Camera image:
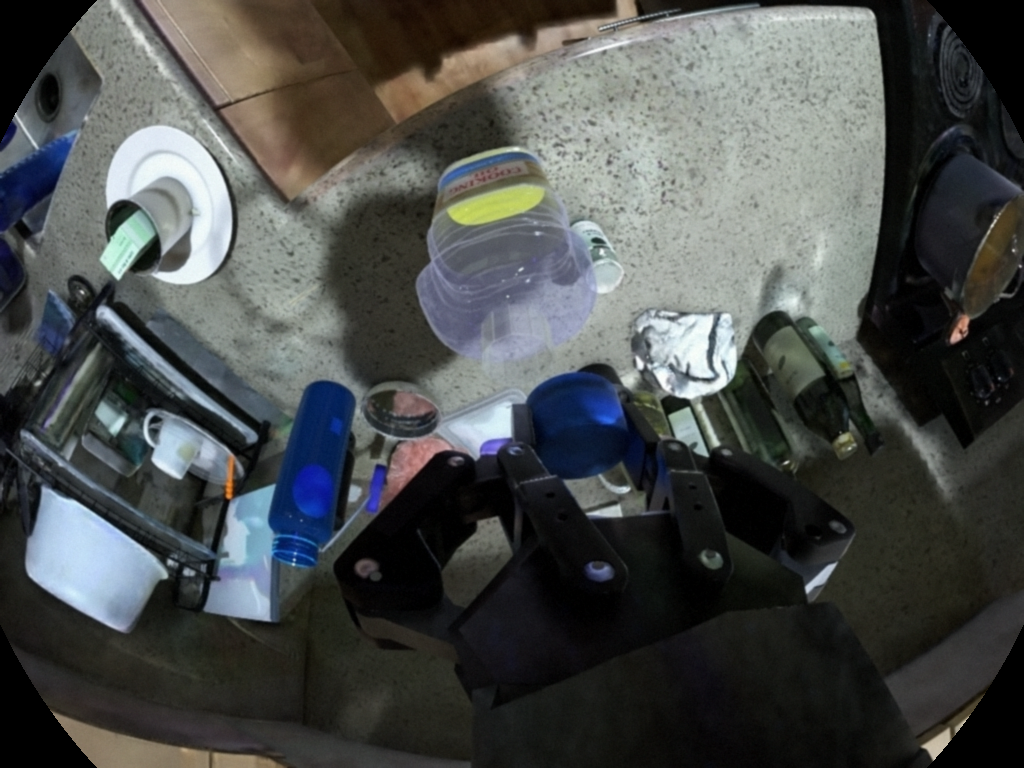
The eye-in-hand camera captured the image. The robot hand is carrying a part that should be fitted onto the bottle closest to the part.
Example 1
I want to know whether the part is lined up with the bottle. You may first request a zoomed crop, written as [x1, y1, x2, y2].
[450, 270, 690, 510]
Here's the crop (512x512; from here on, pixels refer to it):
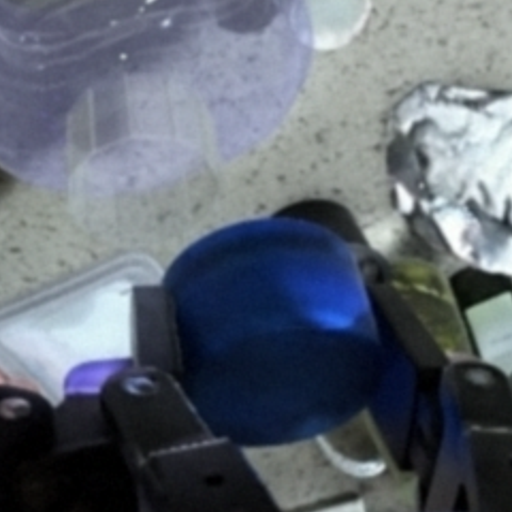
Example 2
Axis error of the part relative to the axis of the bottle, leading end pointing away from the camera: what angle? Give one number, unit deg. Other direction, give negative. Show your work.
If it were straight, the part would be seen about 52° from end-on
It's seen about 51° from end-on
Its back end leans 52 - 51 = 1° closer to the camera, so its leading end points farther from the camera
So: 1
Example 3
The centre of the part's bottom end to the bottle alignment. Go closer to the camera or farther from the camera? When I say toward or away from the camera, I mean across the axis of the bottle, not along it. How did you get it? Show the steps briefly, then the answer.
Leading end at (258,286), bottle at (145,194)
Gap along the axis ≈ 28.1 mm
Pushed straight on, it lands at (237,191)
Its miss has a component of 12.2 px farther from the camera
Scale that way ≈ 3.13 px/mm
Offset = 12.2 / 3.13 = 3.9 mm
So: closer
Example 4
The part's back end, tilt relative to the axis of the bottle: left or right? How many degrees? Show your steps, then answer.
Leading end at (258,286)
20 mm back along its center line: (273,366)
If it were straight, that would be at (274,366)
The difference has a component of 1.3 px left
At about 5.21 px/mm, that's 1.3 / 5.21 = 0.2 mm
Its back end leans asin(0.2 / 20) = 1° that way, so its leading end points right
So: left, 1 degree
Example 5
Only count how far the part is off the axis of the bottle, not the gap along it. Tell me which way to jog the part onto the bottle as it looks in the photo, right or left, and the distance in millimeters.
Left, 20.8 millimeters
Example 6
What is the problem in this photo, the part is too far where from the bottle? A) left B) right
B
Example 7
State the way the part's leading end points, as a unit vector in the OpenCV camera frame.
[-0.05, -0.73, 0.68]
